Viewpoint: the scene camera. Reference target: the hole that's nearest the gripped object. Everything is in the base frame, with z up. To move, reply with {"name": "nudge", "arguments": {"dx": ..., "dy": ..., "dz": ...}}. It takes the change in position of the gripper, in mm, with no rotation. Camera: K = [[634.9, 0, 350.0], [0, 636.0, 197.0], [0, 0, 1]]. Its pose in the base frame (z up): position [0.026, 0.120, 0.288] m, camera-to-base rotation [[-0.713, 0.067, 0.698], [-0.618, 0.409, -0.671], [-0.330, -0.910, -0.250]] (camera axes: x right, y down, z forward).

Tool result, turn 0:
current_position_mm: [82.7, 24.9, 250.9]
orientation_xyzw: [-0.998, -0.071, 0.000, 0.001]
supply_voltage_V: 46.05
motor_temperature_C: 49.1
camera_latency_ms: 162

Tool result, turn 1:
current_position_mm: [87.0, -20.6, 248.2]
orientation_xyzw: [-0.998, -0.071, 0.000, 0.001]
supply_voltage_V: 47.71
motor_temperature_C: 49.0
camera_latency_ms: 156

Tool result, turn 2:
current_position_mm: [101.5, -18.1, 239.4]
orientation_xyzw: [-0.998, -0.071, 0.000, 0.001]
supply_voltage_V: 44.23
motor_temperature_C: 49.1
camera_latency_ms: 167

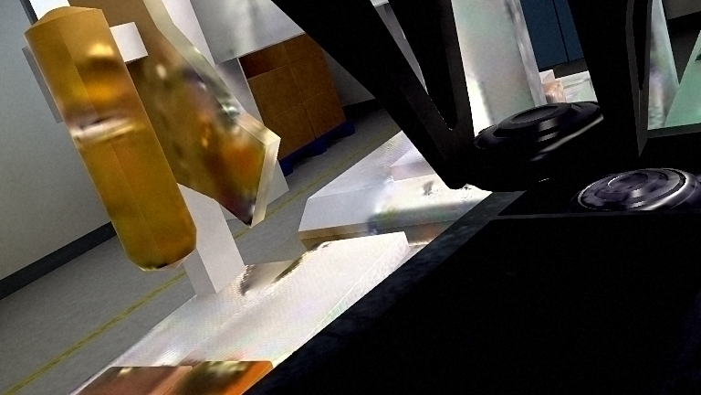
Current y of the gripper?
-18.1 mm
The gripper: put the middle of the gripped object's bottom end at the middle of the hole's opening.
{"name": "nudge", "arguments": {"dx": -2.7, "dy": 17.4, "dz": -21.5}}
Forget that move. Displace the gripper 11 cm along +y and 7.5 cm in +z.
{"name": "nudge", "arguments": {"dx": 0.0, "dy": 110.0, "dz": 75.0}}
